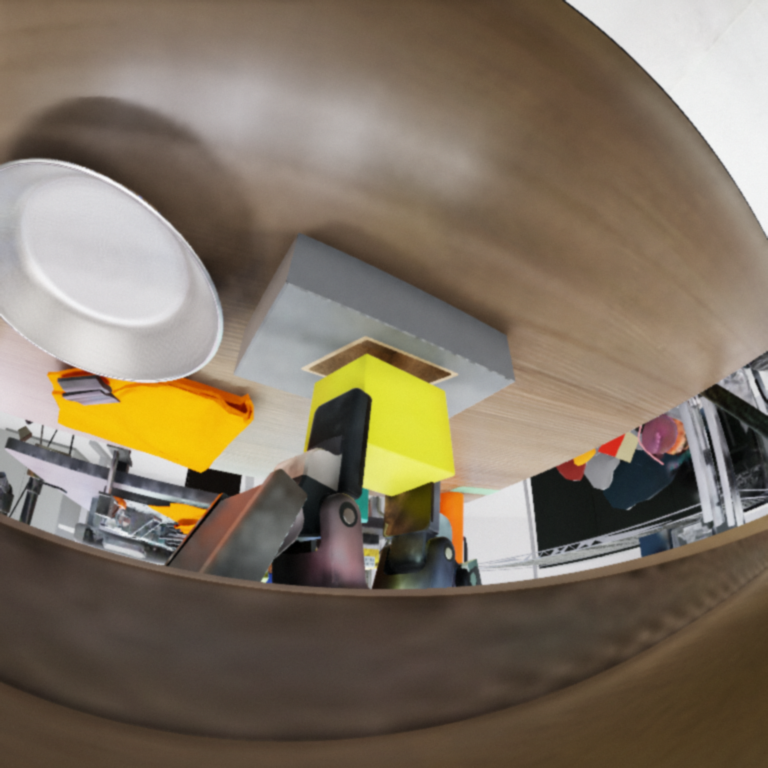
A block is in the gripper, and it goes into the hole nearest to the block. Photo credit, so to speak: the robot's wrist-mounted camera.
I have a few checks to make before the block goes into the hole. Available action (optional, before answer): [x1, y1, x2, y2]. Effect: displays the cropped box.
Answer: [220, 270, 480, 530]
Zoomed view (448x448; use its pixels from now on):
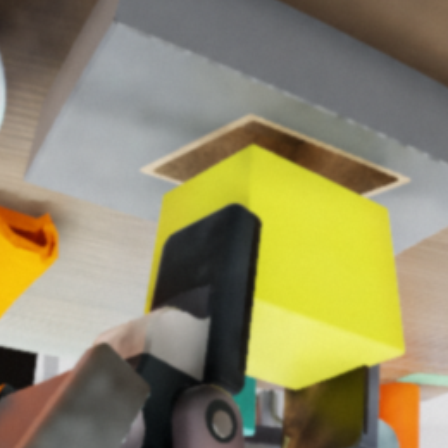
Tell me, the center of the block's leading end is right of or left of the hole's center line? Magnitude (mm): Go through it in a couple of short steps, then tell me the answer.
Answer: Leading end at [276, 201], hole at [276, 175]
Gap along the axis ≈ 9.0 mm
Pushed straight in, it lands at [277, 169]
Its miss has a component of 0.9 px right
Scale that way ≈ 4.06 px/mm
Offset = 0.9 / 4.06 = 0.2 mm
Answer: 0.2 mm right
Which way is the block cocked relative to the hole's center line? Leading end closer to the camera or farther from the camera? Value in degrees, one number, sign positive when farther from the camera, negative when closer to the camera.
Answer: +12
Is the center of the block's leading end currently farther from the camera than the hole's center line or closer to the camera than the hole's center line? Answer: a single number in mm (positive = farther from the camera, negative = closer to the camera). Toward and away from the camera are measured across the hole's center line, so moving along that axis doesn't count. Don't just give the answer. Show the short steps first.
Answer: Leading end at [276, 201], hole at [276, 175]
Gap along the axis ≈ 9.0 mm
Pushed straight in, it lands at [277, 169]
Its miss has a component of 5.3 px closer to the camera
Scale that way ≈ 2.18 px/mm
Offset = 5.3 / 2.18 = 2.4 mm
Answer: -2.4
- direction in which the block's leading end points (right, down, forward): [0.01, -0.73, 0.68]
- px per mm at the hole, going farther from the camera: 2.2
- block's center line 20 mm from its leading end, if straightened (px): [274, 278]
